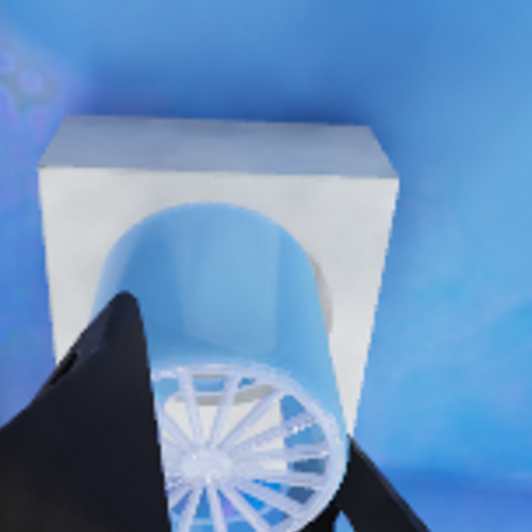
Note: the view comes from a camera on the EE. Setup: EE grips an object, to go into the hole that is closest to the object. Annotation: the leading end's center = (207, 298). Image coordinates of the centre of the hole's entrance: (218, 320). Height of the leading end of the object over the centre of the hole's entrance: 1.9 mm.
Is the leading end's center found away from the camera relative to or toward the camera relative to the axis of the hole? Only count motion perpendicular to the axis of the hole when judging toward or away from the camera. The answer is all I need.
toward
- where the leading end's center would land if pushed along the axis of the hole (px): (207, 293)
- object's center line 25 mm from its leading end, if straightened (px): (207, 363)
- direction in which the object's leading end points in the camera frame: [-0.04, -0.48, 0.88]
